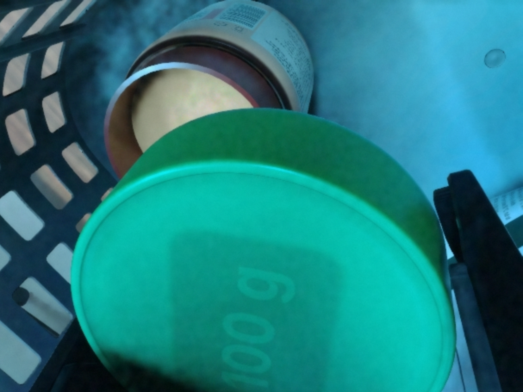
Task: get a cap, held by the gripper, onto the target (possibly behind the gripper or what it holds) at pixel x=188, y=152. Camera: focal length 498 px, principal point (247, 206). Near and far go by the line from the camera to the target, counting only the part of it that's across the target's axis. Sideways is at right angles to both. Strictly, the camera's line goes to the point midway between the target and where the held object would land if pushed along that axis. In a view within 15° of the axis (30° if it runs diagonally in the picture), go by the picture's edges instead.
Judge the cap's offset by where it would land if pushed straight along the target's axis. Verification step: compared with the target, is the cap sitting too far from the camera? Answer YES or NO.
NO
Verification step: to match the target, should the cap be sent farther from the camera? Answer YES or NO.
YES
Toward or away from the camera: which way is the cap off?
Toward the camera
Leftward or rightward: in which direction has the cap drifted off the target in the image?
Rightward
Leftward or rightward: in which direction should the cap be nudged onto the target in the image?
Leftward
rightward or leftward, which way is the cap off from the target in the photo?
rightward
